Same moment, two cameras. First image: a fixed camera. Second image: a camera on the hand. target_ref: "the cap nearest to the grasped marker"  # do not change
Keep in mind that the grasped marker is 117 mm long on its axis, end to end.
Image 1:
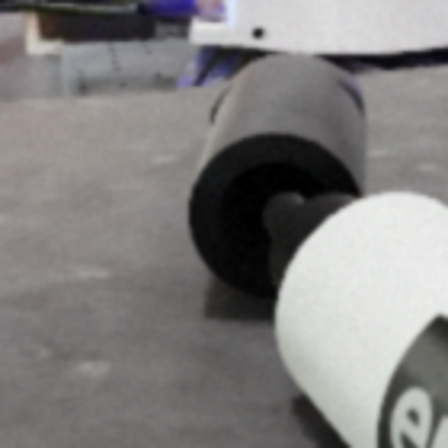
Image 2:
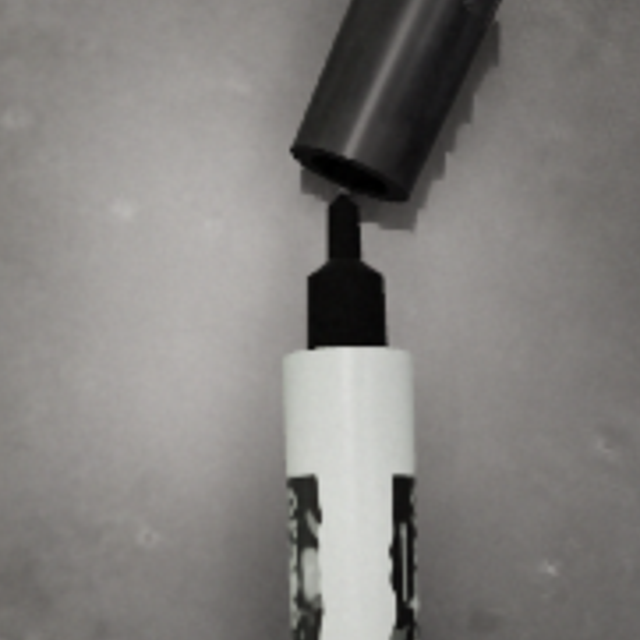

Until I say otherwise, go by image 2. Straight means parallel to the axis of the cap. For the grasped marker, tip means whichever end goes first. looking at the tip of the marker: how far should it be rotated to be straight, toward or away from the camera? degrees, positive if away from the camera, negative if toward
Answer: -3°

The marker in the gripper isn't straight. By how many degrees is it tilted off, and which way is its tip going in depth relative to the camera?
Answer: 3°, tip away from the camera

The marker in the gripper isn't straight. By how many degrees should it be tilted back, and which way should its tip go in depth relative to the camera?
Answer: 3°, tip toward the camera

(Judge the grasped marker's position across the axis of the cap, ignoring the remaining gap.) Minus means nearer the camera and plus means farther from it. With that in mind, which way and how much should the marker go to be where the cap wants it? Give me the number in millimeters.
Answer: +2 mm

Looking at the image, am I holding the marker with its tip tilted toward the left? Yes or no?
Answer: Yes

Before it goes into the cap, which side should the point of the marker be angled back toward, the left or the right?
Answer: It should be angled back toward the right.
